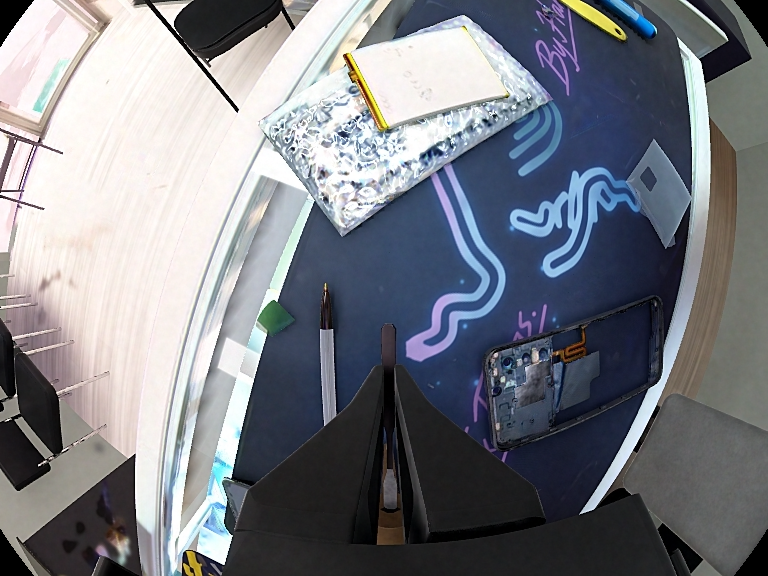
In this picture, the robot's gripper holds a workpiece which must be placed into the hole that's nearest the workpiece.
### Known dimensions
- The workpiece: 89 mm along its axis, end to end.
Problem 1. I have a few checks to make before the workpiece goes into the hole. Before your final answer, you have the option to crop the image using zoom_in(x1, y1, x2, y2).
zoom_in(330, 450, 430, 550)
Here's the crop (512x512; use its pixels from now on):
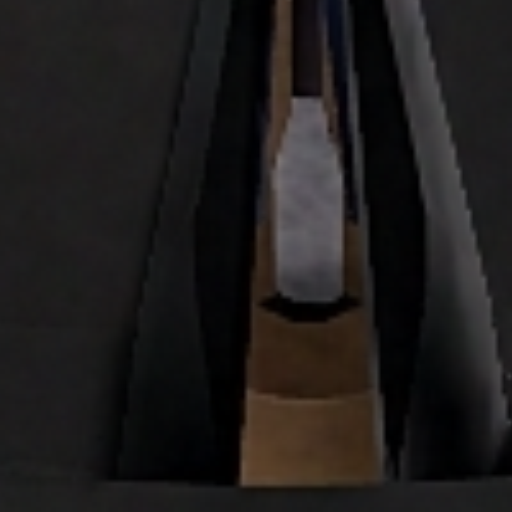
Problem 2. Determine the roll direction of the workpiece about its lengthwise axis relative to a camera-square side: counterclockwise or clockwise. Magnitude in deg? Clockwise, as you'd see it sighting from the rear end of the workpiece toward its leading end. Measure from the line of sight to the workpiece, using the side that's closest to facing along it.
Can't tell exactly from this view: probably between 28° clockwise and 0°. I'd look again from closer, or from another side.
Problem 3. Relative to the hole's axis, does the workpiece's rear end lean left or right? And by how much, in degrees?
0°
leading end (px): x=309, y=301
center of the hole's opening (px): x=309, y=303
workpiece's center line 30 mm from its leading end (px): x=307, y=50
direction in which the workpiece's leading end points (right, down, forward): [0.01, 1.00, 0.06]
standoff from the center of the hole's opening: 0.1 mm
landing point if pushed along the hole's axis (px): x=309, y=302
